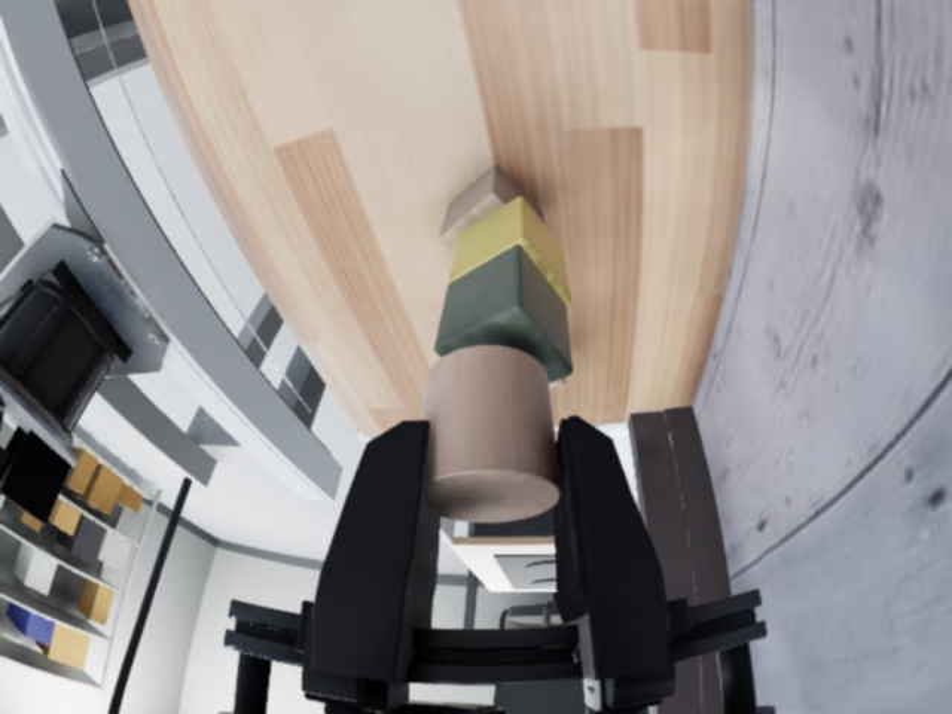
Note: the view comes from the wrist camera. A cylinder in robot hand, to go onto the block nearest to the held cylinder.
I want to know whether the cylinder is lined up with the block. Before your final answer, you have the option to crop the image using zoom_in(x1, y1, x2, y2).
zoom_in(370, 210, 700, 540)
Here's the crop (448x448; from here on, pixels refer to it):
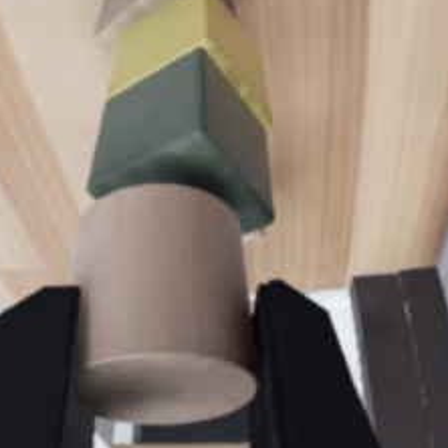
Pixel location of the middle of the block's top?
[182, 209]
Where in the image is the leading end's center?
[158, 238]
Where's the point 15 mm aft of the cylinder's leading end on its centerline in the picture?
[159, 315]
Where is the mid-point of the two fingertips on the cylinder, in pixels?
[159, 329]
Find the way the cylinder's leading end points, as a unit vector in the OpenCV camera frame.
[0.00, -0.76, 0.65]
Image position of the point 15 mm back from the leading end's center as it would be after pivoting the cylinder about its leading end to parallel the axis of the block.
[152, 314]
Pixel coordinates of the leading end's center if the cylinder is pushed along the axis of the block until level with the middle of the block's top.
[161, 195]
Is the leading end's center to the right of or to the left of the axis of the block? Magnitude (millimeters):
4.2 mm left
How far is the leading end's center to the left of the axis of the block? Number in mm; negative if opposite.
4.2
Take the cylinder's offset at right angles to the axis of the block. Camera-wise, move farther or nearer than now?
Farther
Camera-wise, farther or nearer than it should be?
Nearer
